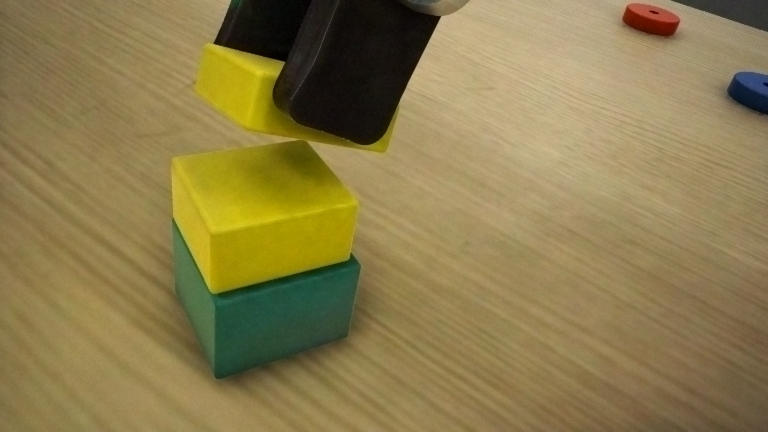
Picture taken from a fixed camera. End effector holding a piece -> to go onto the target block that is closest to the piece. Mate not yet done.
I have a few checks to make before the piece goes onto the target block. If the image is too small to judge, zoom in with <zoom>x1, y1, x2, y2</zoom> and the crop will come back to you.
<zoom>60, 0, 470, 410</zoom>
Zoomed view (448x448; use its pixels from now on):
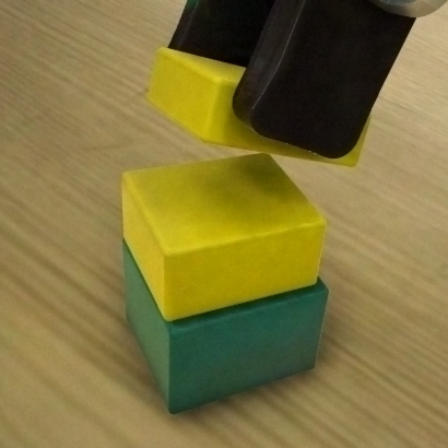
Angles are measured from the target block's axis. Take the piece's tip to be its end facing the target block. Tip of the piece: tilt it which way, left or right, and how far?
10° to the right
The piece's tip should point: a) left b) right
b
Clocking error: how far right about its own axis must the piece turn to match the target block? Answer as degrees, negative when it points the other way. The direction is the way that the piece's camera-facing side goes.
0
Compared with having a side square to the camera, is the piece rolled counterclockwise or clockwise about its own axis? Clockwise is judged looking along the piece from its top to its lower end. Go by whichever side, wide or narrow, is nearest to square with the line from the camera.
counterclockwise
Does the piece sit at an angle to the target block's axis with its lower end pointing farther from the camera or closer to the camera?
closer
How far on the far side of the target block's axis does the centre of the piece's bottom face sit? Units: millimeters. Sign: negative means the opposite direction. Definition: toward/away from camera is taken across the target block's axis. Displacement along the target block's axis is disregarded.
+2
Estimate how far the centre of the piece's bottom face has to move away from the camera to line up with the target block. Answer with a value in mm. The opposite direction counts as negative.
-2
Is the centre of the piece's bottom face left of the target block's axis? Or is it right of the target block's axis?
right
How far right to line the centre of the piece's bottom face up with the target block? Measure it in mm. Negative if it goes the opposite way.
-4
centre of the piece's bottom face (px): (250, 135)
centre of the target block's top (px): (223, 195)
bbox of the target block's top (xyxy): [119, 149, 330, 253]
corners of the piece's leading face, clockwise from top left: (144, 102), (287, 129), (358, 169), (200, 144)
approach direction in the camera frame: [-0.16, 0.80, 0.58]
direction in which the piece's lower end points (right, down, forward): [-0.29, 0.92, 0.26]
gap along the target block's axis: 12 mm
